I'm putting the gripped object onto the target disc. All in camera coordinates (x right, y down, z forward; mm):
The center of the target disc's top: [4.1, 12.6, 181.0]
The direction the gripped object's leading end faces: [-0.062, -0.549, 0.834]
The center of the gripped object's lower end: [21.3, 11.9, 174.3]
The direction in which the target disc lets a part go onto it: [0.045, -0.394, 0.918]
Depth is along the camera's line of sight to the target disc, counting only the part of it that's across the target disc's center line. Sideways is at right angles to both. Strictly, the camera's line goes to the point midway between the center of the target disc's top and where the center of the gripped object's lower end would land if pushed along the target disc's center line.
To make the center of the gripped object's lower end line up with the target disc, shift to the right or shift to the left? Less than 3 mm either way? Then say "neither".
Left
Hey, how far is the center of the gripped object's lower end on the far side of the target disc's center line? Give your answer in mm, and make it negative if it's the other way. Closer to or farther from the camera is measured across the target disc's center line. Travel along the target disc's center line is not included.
-2.0
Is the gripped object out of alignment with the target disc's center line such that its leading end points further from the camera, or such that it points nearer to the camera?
Nearer
